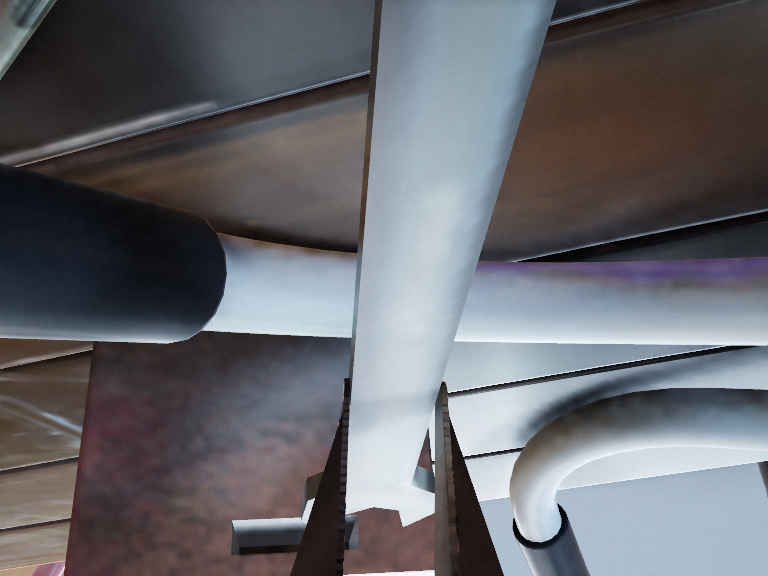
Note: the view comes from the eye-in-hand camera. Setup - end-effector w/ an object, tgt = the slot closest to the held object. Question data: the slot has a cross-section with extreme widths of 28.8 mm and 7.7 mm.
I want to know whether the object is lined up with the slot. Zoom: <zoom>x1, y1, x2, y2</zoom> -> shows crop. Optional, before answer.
<zoom>170, 196, 550, 576</zoom>
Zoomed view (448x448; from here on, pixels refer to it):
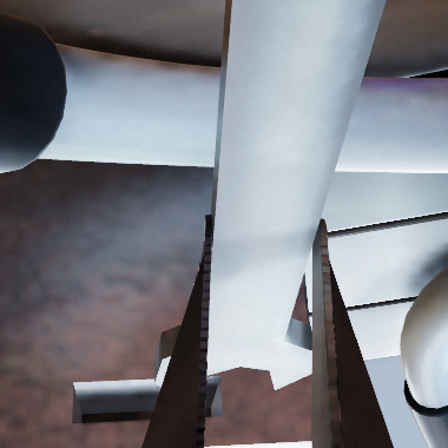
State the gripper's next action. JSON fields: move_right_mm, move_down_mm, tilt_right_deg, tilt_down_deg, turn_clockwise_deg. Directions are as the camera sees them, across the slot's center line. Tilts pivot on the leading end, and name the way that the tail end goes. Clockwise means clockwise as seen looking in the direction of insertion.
{"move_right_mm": -13.8, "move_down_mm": -3.9, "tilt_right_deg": 1, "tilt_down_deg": 3, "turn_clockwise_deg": 0}
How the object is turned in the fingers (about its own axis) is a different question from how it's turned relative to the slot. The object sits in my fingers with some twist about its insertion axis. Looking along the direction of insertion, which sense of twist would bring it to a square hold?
Clockwise
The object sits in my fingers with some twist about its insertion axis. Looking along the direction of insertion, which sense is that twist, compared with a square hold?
Counterclockwise
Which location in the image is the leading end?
x=232, y=380
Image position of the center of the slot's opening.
x=147, y=399
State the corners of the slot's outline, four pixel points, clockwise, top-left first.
x=73, y=382, x=220, y=376, x=222, y=416, x=72, y=423
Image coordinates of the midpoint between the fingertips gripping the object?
x=263, y=216
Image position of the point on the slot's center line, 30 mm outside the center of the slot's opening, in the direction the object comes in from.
x=148, y=359
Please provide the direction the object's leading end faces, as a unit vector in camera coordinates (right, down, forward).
[-0.08, 0.54, 0.83]
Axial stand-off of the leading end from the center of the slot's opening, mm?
Can't tell exactly when looking along the axis: about 28 to 48 mm. A side view would settle it.
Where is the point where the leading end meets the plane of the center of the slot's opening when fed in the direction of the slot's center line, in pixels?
x=218, y=421
